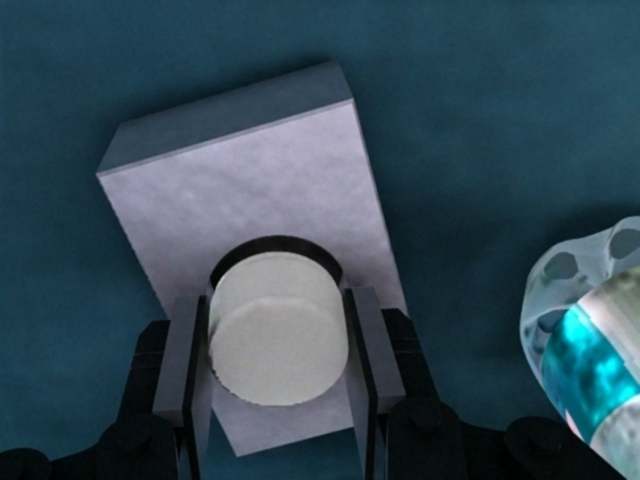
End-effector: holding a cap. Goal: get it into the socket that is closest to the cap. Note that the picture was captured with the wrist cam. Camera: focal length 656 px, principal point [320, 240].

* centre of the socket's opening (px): [277, 296]
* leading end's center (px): [276, 305]
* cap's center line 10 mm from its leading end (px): [277, 331]
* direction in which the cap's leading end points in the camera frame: [-0.08, -0.50, 0.86]
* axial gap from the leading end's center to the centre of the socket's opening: 1 mm
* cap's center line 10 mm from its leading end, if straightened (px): [278, 331]
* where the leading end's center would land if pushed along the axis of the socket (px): [276, 303]
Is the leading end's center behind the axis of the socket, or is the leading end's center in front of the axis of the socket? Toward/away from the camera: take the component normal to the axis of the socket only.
behind
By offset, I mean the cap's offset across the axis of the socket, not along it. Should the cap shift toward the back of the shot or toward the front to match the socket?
Toward the front
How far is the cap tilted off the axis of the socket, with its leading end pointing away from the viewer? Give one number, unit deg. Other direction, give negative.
0
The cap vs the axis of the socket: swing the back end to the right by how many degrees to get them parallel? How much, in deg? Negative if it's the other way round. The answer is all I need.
0
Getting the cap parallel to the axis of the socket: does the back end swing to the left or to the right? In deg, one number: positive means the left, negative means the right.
0
